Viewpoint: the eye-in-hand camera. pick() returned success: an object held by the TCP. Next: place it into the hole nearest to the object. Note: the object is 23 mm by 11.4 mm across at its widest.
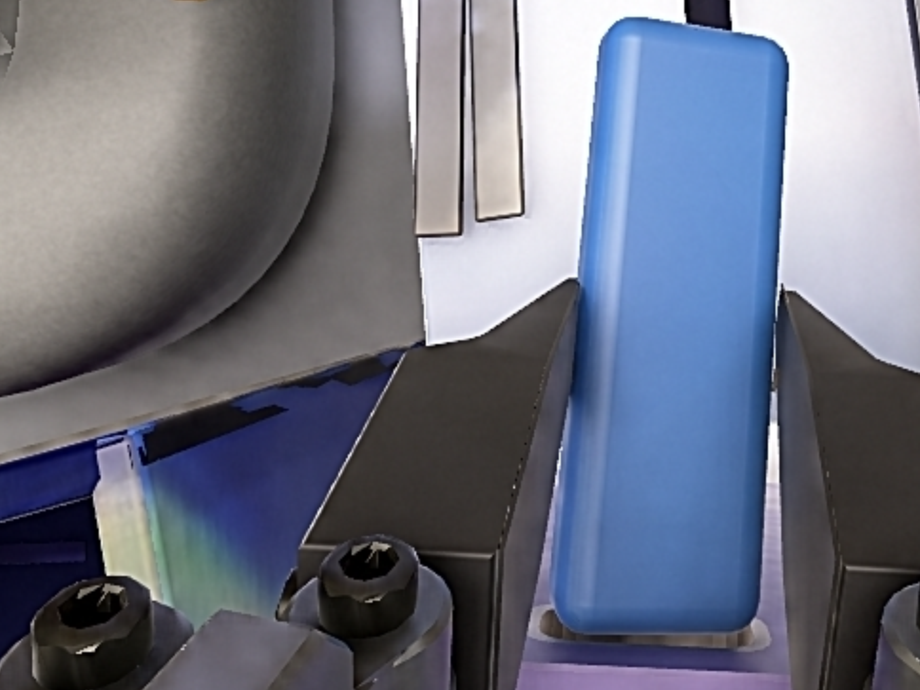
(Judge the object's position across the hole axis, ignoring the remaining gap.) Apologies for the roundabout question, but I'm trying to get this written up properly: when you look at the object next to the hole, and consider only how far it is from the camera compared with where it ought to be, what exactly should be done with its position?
Move it farther from the camera
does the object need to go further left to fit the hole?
yes
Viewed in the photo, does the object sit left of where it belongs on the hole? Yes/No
No
